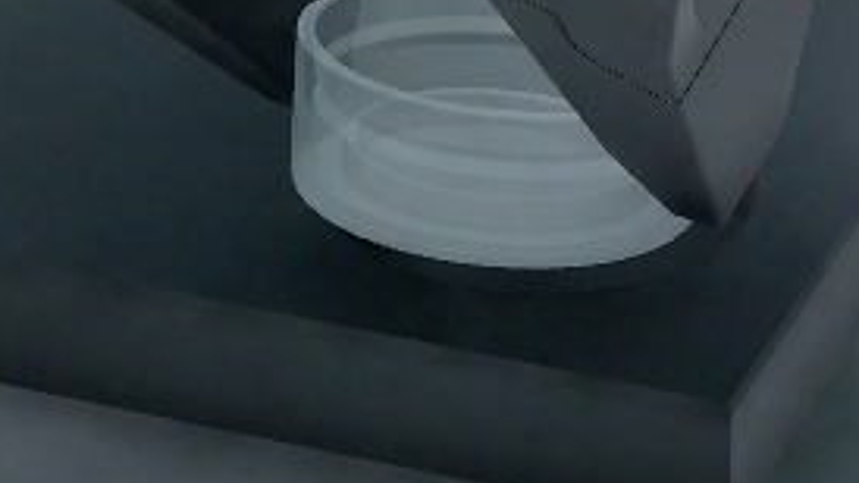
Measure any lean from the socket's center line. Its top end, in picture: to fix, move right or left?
left
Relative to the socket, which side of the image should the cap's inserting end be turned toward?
Right
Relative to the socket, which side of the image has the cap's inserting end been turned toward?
Left
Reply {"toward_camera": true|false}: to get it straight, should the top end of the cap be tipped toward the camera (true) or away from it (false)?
{"toward_camera": true}
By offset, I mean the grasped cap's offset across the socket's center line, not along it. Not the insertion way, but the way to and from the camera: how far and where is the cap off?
8.6 mm too close to the camera
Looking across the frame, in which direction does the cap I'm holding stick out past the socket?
To the left.
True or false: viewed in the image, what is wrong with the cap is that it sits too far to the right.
False
